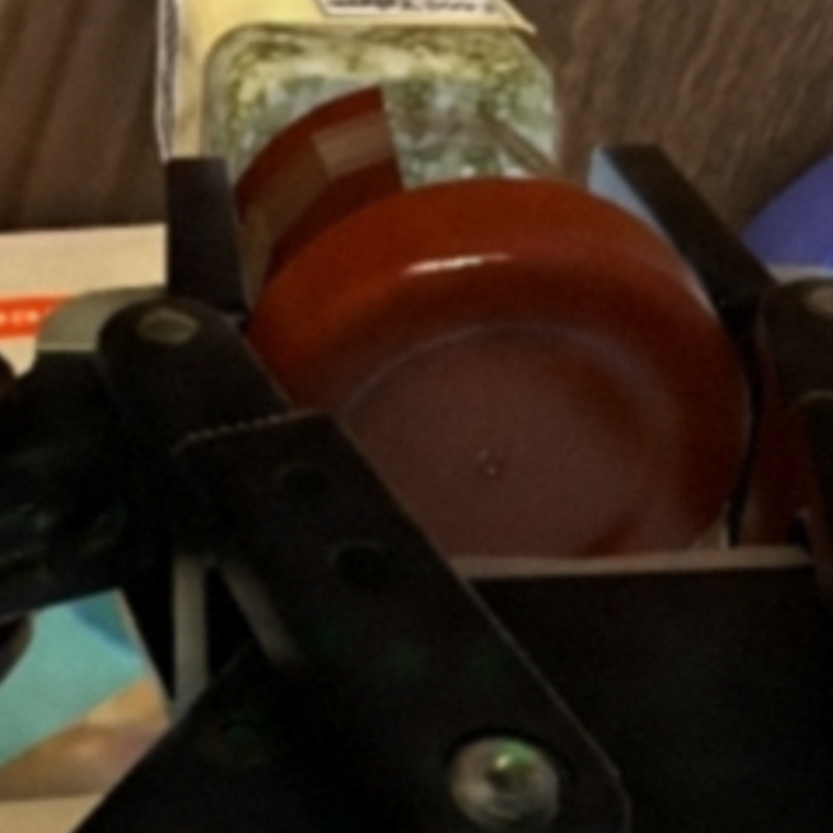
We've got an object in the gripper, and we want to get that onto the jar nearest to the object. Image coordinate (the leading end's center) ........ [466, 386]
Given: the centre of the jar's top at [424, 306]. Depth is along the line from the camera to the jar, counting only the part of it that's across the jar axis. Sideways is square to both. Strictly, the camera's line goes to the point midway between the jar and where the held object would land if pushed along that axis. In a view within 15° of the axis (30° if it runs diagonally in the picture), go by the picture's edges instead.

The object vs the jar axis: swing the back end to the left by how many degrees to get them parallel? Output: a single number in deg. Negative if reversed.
-5
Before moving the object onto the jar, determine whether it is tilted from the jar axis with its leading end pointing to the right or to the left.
Right
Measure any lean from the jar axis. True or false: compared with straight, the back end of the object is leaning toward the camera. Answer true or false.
false
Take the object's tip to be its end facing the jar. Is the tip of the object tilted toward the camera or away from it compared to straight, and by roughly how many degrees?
Toward the camera, 3°
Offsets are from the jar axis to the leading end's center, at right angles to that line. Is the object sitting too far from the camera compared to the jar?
No
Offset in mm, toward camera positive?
2.1 mm
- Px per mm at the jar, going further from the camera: 8.2
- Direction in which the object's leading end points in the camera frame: [-0.04, -0.51, 0.86]
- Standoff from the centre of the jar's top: 19.9 mm
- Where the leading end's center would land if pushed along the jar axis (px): [417, 289]
